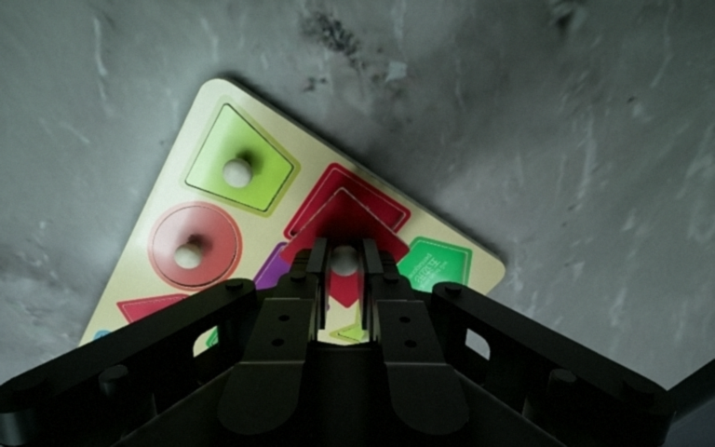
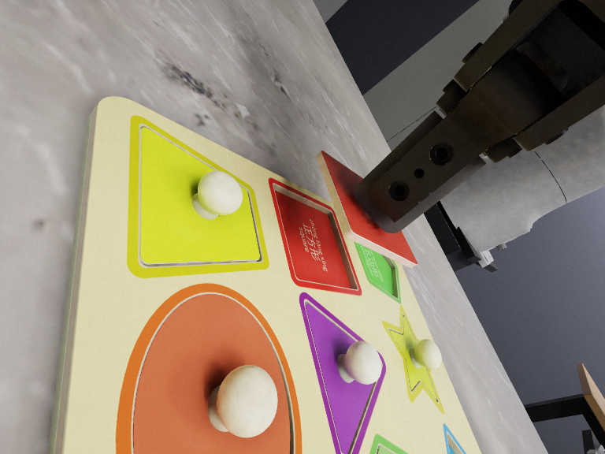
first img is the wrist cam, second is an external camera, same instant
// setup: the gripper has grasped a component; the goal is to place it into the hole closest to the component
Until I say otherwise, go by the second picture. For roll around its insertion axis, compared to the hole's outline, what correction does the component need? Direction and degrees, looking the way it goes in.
Counterclockwise 8°

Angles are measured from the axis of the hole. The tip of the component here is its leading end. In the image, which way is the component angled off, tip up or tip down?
Tip down

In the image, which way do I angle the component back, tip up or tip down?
Tip up

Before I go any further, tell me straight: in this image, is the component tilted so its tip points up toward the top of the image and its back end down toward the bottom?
No
